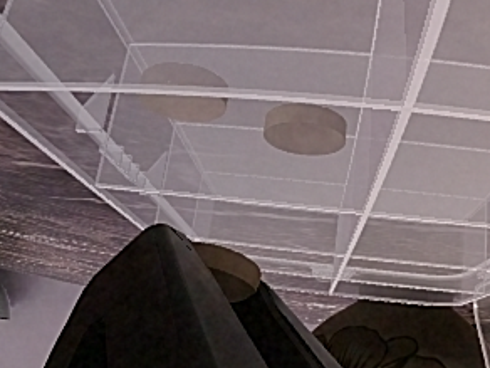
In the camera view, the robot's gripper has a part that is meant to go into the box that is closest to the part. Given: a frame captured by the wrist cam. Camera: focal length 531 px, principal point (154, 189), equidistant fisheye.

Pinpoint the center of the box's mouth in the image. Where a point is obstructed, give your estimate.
(237, 226)
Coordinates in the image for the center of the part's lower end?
(216, 253)
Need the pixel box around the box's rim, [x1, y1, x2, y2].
[97, 187, 361, 256]
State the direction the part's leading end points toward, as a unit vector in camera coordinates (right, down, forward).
[0.28, -0.85, 0.45]
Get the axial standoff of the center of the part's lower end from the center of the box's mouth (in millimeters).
4.4
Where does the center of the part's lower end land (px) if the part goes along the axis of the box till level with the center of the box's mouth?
(222, 219)
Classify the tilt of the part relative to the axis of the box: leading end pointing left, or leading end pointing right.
right
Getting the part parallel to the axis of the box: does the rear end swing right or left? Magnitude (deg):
5° right
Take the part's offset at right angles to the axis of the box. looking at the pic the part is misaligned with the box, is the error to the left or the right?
to the left
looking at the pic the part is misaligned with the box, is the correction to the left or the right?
to the right
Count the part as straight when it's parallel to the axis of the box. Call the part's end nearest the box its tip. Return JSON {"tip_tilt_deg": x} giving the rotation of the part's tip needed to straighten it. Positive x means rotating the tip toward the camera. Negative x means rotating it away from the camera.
{"tip_tilt_deg": 13}
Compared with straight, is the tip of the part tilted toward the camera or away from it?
The tip is tilted 13° away from the camera.
